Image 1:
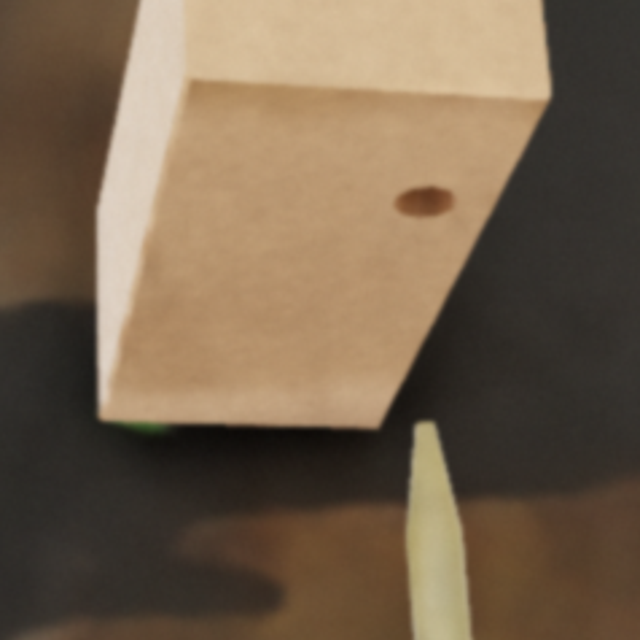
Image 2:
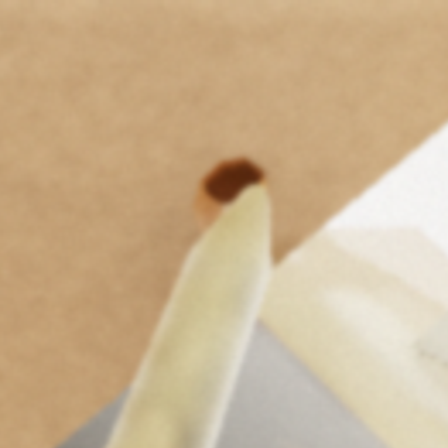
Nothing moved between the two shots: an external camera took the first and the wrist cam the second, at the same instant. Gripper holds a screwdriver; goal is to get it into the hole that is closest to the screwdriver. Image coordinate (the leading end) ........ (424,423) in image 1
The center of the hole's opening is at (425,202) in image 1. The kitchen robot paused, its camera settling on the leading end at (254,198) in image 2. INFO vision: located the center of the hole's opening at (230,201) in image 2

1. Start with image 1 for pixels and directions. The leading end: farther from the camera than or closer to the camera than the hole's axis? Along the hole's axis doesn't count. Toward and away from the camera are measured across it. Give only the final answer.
Closer
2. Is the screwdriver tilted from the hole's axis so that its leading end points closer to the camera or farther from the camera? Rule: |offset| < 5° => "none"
Closer
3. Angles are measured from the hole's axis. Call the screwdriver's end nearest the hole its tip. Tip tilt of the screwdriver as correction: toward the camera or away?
As correction, the tip should be tilted 13° away from the camera.
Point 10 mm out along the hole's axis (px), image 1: (431,279)
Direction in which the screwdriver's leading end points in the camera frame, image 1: [-0.09, -0.97, 0.21]
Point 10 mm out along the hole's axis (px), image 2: (227,225)
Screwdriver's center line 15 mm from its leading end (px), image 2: (218,297)
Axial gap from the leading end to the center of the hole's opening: 30.2 mm
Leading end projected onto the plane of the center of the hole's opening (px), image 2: (257,128)
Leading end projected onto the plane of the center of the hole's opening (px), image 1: (406,179)
